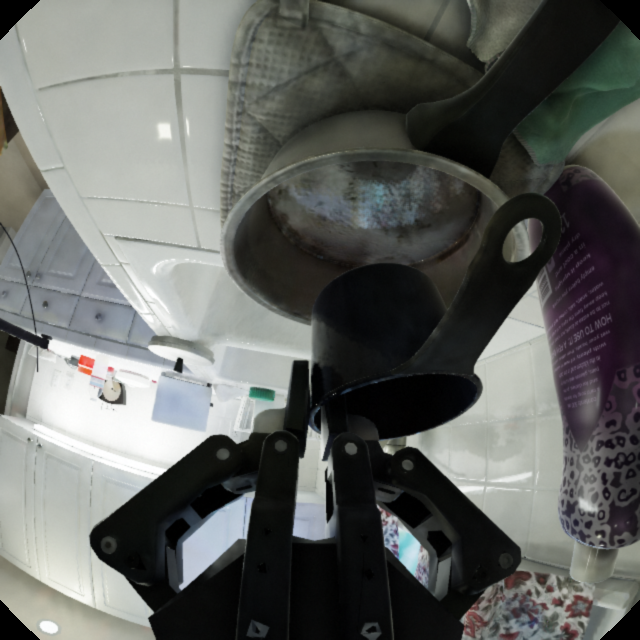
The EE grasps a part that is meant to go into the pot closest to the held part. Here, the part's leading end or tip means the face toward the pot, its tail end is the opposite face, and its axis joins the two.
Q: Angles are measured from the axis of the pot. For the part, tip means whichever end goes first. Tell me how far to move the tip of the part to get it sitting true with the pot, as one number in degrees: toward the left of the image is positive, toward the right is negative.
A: -10.5°
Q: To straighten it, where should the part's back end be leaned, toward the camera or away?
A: It should be leaned away from the camera.
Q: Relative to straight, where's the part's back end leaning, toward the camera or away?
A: It's leaning toward the camera.
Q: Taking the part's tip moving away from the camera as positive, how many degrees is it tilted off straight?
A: 16.2°
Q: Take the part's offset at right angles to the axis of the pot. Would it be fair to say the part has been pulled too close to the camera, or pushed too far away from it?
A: pushed
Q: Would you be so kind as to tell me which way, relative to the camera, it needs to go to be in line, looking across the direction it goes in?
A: Toward the camera
